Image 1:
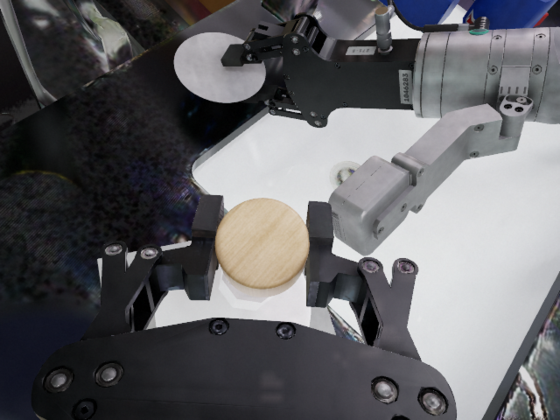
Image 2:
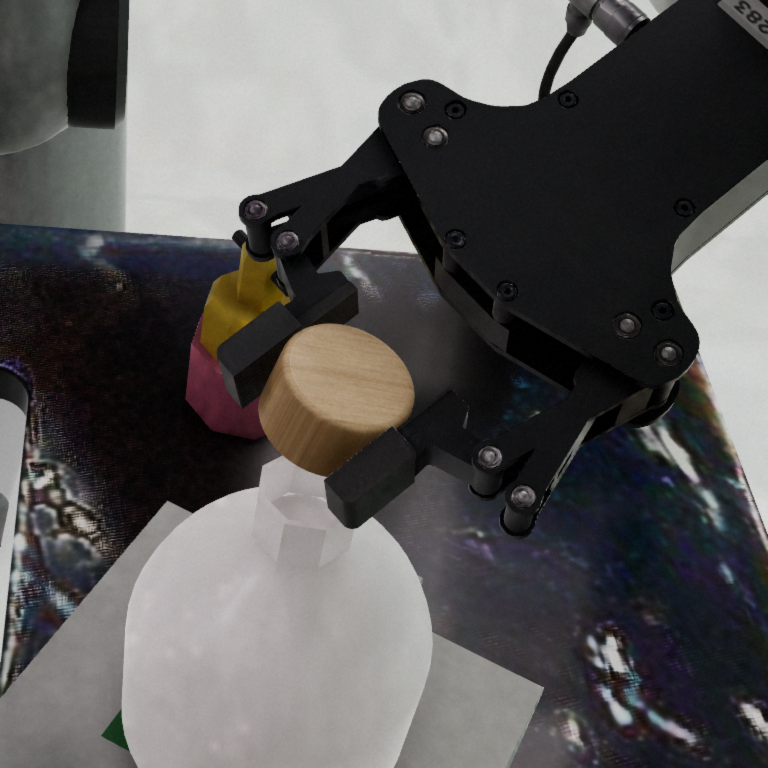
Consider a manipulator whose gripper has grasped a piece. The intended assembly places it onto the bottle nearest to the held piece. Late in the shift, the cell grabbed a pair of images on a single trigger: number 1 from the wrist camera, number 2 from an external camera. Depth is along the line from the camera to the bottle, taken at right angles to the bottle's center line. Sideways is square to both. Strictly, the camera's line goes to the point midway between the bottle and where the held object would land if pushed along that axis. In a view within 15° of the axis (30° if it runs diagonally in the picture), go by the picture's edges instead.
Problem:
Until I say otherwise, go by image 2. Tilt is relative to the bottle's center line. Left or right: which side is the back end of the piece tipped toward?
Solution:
Right

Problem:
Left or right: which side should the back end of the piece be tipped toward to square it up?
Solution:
Left

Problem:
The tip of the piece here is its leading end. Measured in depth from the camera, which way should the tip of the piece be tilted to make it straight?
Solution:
Toward the camera

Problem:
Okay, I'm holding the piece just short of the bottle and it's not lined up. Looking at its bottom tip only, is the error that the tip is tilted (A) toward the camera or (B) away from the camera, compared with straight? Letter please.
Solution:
B

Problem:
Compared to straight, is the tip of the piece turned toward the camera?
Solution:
No
